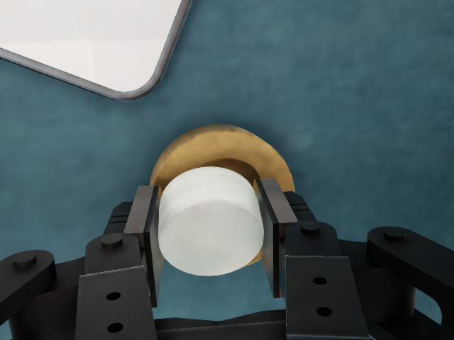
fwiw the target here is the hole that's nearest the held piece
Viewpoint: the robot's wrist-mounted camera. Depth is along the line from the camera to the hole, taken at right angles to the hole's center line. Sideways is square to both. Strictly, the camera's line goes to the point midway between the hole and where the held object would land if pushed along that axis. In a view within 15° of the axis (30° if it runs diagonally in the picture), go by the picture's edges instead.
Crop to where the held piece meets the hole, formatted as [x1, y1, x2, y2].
[120, 90, 340, 310]
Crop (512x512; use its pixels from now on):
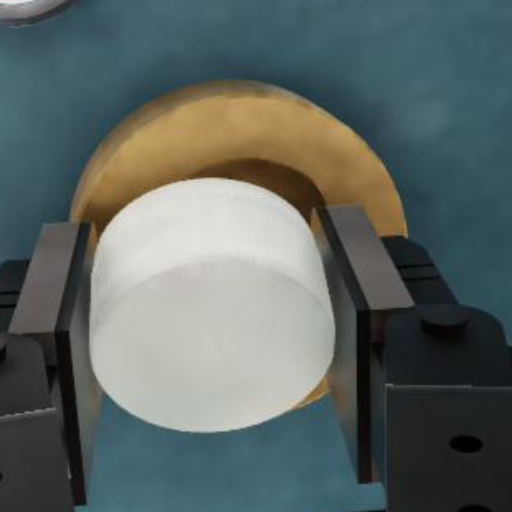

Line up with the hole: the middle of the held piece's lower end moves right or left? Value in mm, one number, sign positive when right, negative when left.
4.9

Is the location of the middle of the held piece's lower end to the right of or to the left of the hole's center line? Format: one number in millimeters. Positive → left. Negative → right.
4.9

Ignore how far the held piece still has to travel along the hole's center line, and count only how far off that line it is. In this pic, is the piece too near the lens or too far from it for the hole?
Too near

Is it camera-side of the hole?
Yes.

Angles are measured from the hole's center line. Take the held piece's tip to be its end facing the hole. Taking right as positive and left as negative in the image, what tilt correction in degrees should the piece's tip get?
-14°

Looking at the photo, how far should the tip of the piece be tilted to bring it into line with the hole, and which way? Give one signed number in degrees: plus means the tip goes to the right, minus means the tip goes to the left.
-14°

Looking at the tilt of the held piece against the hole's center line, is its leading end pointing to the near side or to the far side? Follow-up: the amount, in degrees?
20 deg to the near side
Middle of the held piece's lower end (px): (206, 266)
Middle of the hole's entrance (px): (244, 264)
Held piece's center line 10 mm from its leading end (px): (210, 317)
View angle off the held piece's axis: 42 deg
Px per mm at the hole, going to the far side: 6.3
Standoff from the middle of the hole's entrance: 13.1 mm
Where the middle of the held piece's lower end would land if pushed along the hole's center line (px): (194, 240)
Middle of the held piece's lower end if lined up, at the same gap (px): (260, 291)
